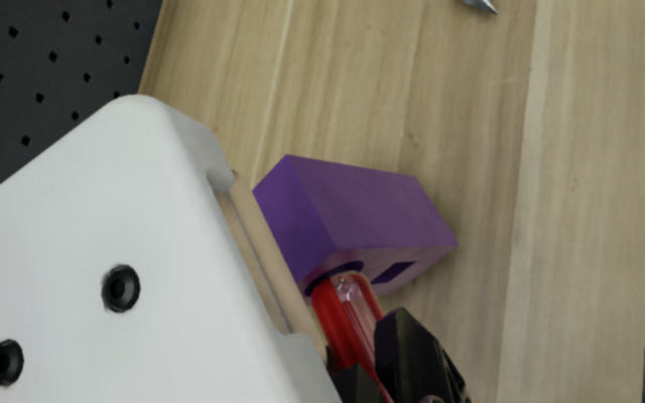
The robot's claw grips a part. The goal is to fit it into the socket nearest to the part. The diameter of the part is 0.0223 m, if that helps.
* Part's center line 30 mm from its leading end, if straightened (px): (374, 357)
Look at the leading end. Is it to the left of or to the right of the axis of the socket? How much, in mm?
0 mm
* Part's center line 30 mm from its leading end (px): (370, 358)
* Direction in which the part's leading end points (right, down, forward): [-0.39, -0.81, 0.43]
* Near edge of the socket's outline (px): (329, 270)
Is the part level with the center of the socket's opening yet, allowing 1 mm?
Yes
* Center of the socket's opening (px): (334, 279)
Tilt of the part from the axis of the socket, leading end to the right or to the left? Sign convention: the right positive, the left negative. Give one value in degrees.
+3
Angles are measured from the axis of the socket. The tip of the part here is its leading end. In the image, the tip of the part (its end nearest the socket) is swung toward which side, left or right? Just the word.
right
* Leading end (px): (334, 280)
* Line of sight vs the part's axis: 73°
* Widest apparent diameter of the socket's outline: 68 px
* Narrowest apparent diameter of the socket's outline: 19 px
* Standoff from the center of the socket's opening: 0 mm
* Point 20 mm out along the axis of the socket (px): (360, 329)
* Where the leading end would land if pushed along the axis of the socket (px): (333, 279)
